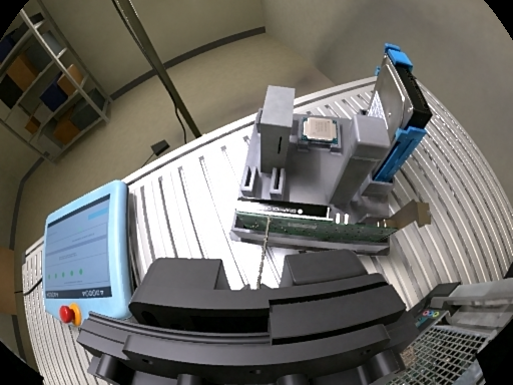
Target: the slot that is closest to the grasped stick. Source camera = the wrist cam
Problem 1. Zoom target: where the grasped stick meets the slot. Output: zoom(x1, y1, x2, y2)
zoom(160, 50, 430, 320)
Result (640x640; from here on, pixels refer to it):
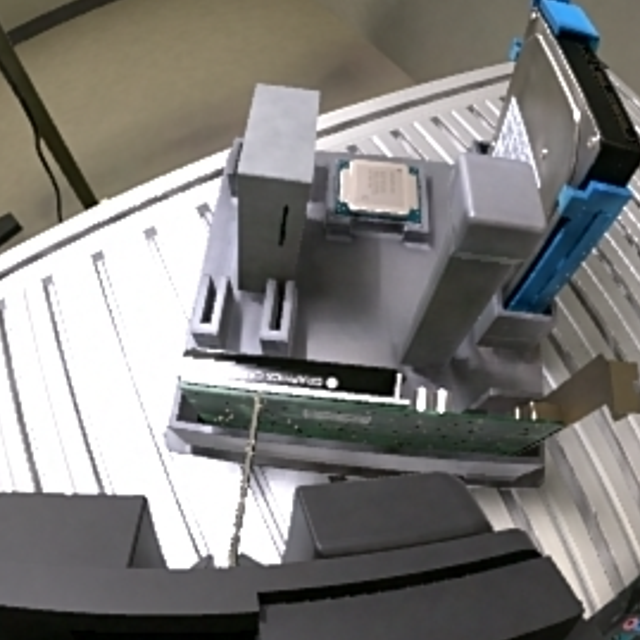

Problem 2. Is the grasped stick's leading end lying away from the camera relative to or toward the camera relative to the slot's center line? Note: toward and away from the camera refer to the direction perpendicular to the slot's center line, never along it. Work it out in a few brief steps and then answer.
Leading end at [257, 405], slot at [282, 227]
Gap along the axis ≈ 86.2 mm
Pushed straight in, it lands at [285, 216]
Its miss has a component of 10.4 px toward the camera
Scale that way ≈ 1.32 px/mm
Offset = 10.4 / 1.32 = 7.9 mm
Answer: Toward
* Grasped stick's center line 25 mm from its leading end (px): [247, 471]
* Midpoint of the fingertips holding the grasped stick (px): [224, 563]
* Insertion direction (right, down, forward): [0.17, -0.91, 0.38]
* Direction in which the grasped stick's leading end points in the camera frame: [0.17, -0.87, 0.46]
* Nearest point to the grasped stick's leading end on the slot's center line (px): [255, 410]
